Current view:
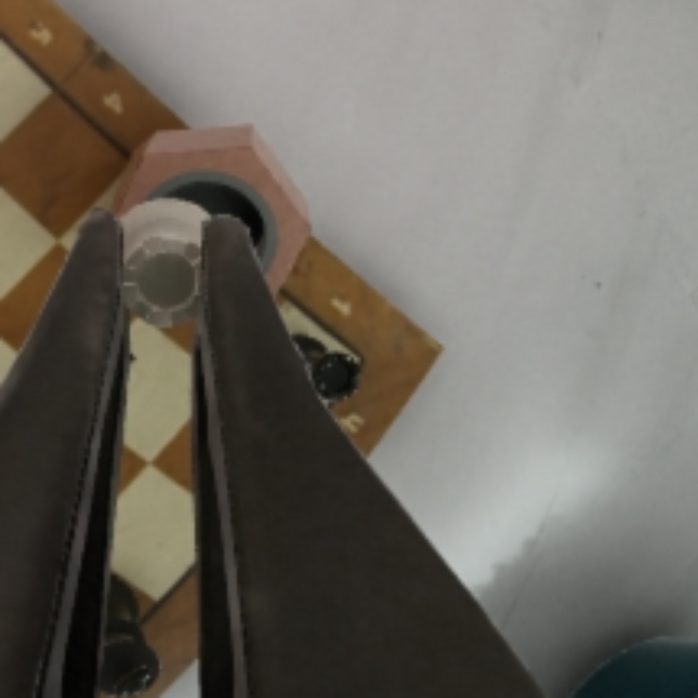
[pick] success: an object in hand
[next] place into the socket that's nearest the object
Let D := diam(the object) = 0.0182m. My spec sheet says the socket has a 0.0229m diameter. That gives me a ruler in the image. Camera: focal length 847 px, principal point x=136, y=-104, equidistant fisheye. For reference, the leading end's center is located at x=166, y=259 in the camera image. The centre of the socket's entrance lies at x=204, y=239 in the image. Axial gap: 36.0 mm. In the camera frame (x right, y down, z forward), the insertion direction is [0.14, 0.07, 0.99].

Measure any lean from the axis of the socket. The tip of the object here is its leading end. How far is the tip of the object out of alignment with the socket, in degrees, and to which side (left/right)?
3 degrees, left

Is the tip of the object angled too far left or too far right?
Too far left

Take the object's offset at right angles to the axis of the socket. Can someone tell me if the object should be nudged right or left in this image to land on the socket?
It should be nudged right.

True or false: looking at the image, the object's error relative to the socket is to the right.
False

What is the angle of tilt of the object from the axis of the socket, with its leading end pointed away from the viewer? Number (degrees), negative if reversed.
16

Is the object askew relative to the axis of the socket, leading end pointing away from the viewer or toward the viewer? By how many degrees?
Away, 16 degrees

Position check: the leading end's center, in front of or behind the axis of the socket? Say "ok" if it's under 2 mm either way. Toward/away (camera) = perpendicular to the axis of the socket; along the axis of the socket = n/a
In front

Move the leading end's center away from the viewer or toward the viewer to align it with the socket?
Away
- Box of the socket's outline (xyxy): [144, 182, 265, 293]
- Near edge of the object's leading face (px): x=180, y=199
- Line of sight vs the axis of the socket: 20 degrees
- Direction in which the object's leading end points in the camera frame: [0.03, 0.32, 0.95]
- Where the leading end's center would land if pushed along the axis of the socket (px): x=186, y=192
